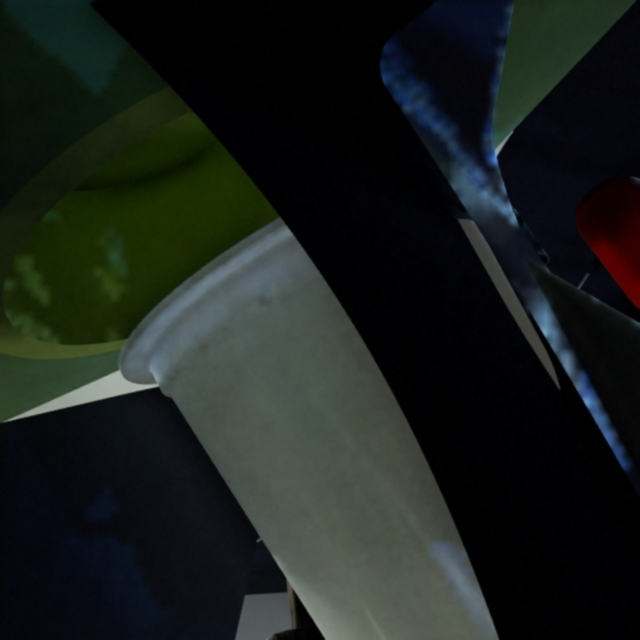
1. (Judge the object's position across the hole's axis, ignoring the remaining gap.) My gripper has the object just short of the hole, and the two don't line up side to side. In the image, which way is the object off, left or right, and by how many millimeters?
Right, 4.9 mm

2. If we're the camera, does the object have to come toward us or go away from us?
toward us

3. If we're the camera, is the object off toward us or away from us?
away from us
